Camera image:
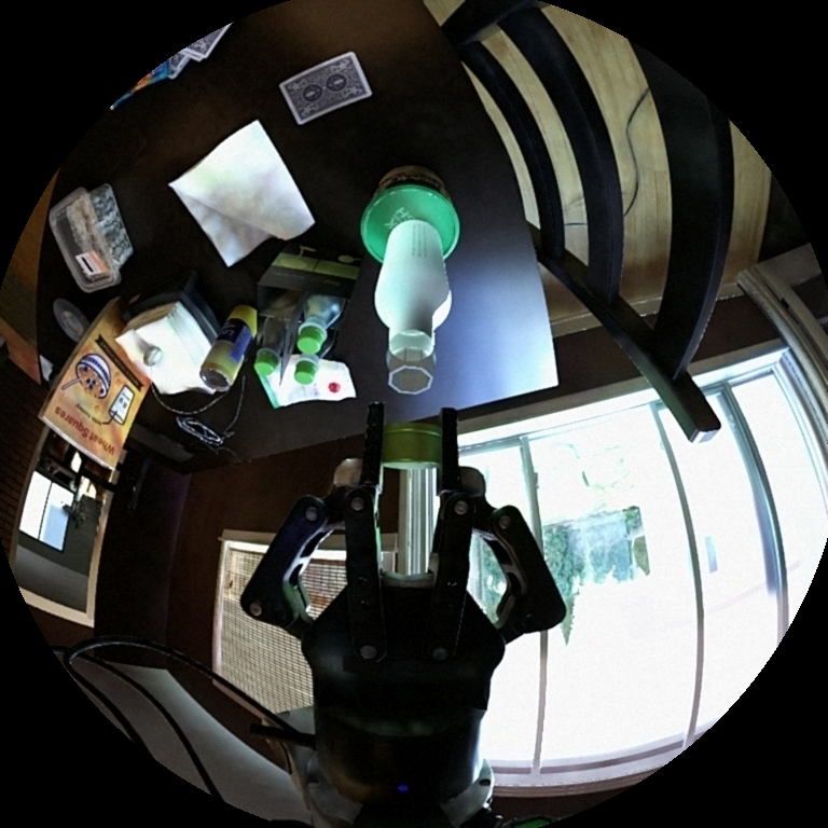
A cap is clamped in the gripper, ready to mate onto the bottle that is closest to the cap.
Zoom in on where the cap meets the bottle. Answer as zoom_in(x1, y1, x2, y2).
zoom_in(350, 350, 500, 500)
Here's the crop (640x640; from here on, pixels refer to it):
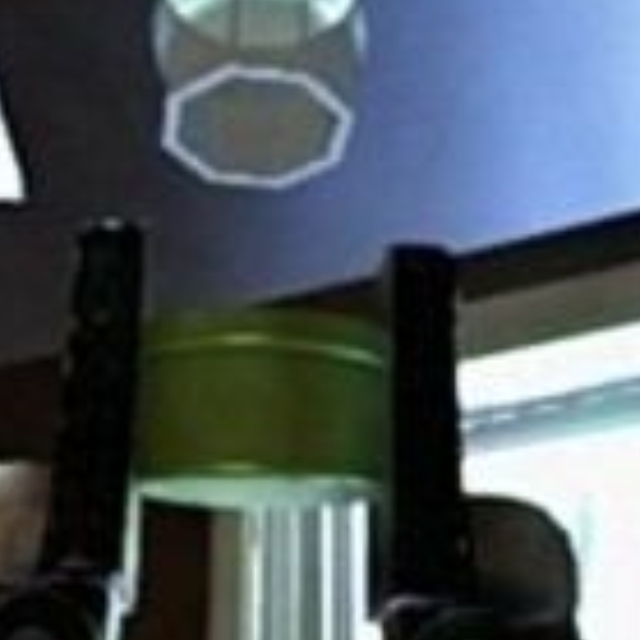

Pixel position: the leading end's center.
[264, 340]

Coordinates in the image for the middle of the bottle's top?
[256, 130]

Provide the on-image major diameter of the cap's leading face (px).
265 px

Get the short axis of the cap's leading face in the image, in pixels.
62 px

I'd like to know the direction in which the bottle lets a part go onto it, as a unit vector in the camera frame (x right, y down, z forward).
[0.02, -0.84, 0.54]

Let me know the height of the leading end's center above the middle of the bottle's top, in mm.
27 mm

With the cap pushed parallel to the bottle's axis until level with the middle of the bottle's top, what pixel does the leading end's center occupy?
[268, 138]

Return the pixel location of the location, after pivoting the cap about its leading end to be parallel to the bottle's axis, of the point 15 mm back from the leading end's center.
[261, 474]

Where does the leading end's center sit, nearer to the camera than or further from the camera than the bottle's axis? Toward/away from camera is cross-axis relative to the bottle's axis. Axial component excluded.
Further

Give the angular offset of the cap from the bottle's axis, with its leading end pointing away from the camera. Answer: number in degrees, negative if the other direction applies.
-16

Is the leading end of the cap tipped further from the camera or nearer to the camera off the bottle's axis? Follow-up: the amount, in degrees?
Nearer, 16 degrees
